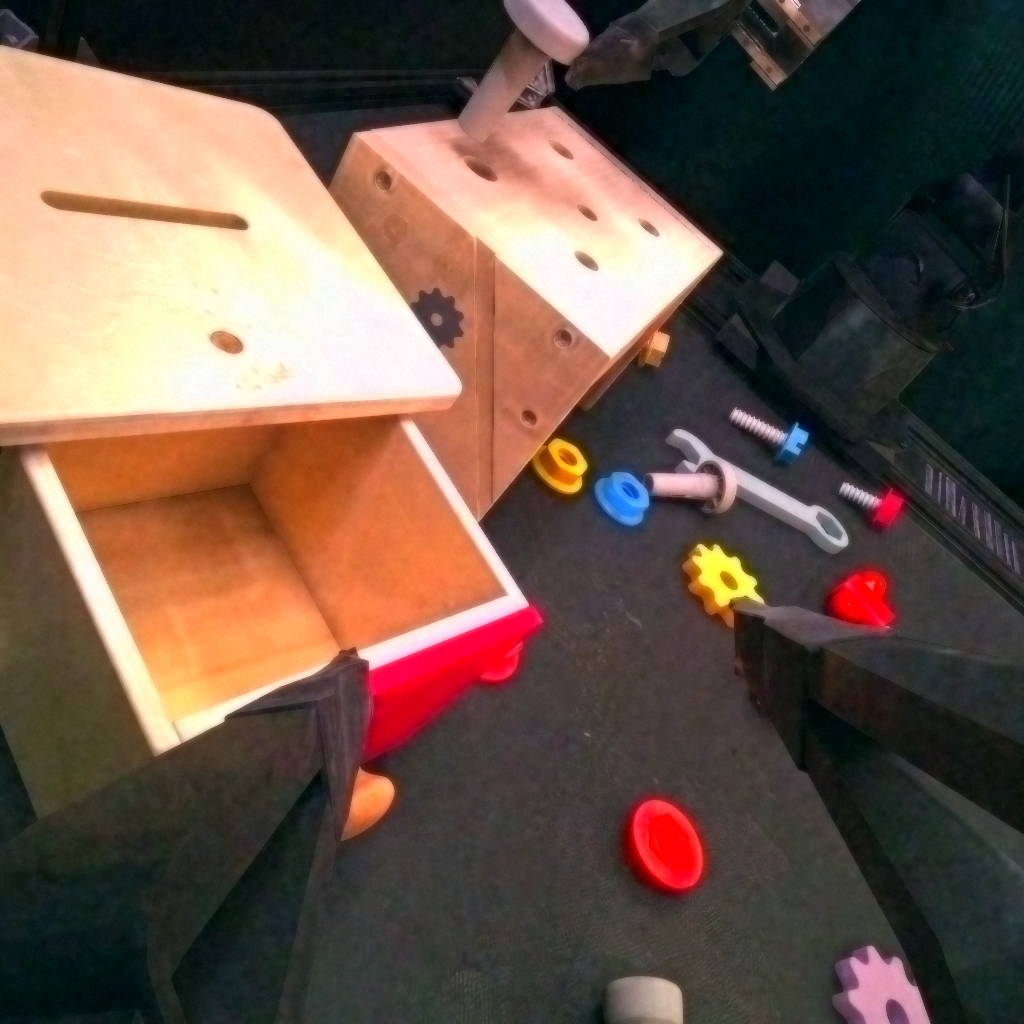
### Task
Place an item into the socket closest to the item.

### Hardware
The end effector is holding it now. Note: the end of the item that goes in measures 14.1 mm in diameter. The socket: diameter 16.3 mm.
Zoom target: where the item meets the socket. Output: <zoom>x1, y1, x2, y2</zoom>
<zoom>340, 0, 600, 260</zoom>
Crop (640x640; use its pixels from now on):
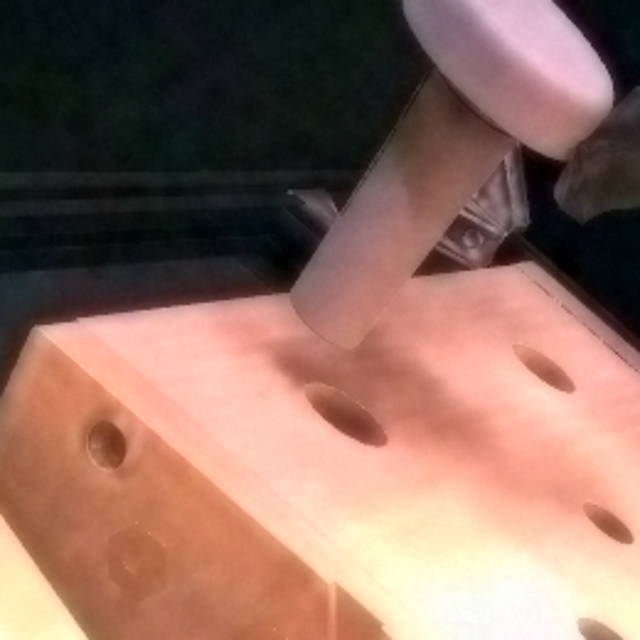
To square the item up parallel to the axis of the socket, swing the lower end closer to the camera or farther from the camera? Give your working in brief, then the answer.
If it were straight, the item would be seen about 72° from end-on
It's seen about 68° from end-on
Its rear end leans 72 - 68 = 4° closer to the camera, so its lower end points farther from the camera
Final answer: Closer
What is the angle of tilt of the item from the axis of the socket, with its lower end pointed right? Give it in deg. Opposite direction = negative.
-5
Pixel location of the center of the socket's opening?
(346, 414)
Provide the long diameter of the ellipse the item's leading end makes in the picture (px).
87
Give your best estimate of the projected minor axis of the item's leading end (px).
33
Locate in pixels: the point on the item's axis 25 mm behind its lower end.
(411, 193)
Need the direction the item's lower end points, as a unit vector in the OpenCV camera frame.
[-0.59, 0.51, 0.63]
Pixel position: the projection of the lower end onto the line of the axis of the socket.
(379, 358)
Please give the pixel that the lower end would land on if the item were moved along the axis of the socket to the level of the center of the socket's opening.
(291, 377)
